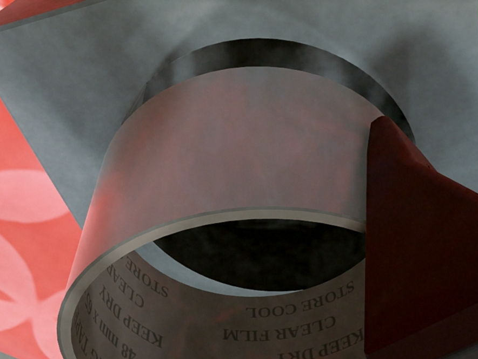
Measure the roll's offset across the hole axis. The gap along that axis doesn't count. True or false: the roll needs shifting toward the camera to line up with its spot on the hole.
True
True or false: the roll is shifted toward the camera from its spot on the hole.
False
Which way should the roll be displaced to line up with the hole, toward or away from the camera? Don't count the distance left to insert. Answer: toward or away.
toward
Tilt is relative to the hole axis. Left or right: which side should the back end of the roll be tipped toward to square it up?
Left
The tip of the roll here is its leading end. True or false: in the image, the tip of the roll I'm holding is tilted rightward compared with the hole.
False
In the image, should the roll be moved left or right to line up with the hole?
Right
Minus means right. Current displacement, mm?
1.3 mm
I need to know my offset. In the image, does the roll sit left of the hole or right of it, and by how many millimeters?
Left of it, 1.3 mm
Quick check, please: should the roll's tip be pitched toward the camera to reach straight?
No
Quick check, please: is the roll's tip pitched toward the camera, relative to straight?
Yes
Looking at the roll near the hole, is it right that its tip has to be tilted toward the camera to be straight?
No
